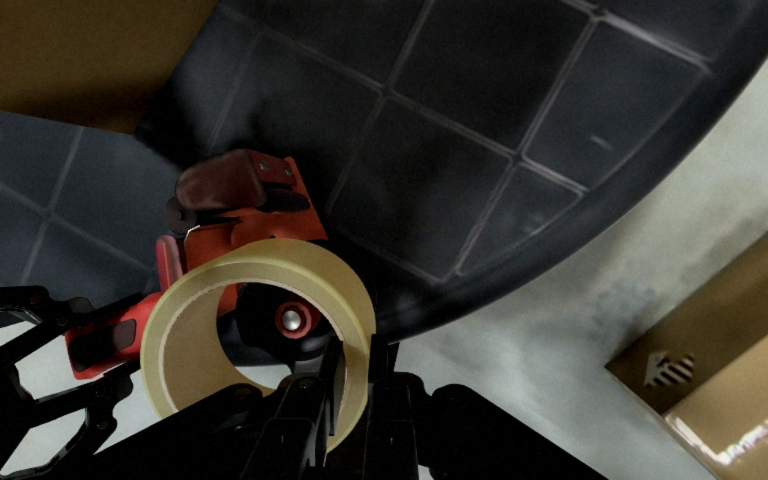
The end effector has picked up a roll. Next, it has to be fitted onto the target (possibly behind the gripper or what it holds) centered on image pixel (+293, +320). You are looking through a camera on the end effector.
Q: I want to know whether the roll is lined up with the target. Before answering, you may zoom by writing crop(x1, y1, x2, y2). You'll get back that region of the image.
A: crop(140, 140, 430, 430)
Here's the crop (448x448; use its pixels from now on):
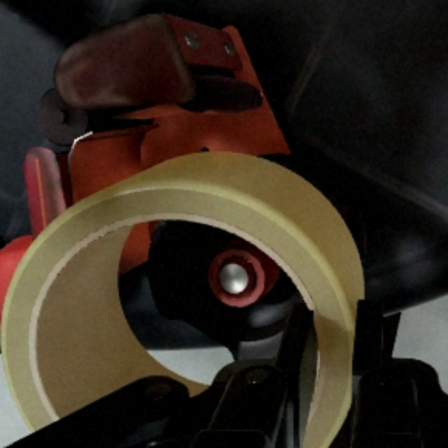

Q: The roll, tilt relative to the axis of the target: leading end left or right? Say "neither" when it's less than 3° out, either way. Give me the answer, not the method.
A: Left

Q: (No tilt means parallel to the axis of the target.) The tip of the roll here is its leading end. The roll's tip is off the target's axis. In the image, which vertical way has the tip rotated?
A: Up

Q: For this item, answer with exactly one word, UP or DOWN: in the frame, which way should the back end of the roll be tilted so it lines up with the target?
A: UP

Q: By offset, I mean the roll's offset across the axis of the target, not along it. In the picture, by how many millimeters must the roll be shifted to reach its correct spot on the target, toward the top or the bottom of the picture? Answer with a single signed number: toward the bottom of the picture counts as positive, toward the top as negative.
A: -1.1 mm

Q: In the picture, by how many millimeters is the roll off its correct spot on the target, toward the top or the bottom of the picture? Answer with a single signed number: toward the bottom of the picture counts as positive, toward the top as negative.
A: +1.1 mm

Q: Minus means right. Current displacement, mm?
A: 1.2 mm

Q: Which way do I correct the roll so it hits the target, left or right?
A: right
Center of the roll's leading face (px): (225, 287)
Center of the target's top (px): (236, 278)
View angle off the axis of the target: 27°
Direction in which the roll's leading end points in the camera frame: [0.01, -0.16, 0.99]
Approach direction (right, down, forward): [0.13, -0.10, 0.99]
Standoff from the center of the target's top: 7.4 mm
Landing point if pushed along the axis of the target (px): (233, 280)
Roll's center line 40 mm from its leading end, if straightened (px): (171, 332)
